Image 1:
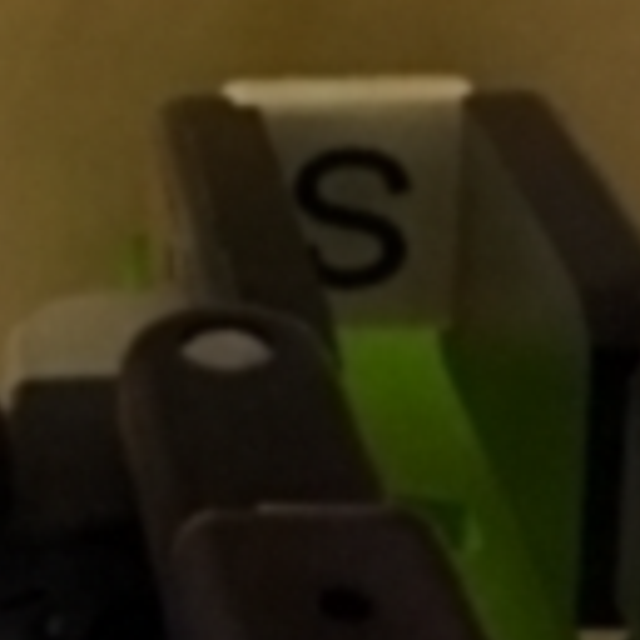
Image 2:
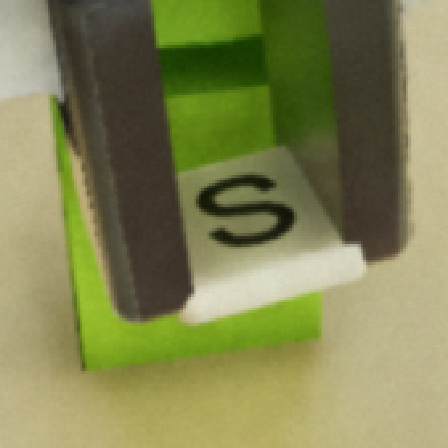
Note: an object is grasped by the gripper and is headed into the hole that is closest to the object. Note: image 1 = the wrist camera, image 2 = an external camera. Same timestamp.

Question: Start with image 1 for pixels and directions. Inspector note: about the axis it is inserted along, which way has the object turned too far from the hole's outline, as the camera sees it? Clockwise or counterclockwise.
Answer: counterclockwise

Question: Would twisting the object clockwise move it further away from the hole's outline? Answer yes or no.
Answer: No

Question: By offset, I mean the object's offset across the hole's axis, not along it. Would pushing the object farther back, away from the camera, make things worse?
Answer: Yes

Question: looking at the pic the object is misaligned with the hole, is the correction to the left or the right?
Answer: to the right

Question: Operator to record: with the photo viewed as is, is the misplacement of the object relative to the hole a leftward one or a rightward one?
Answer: Leftward

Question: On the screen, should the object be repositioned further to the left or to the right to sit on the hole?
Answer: It should be repositioned further to the right.

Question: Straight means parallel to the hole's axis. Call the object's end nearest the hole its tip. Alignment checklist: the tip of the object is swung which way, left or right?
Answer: right

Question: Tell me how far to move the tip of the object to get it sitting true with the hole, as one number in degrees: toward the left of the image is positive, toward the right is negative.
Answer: 5°
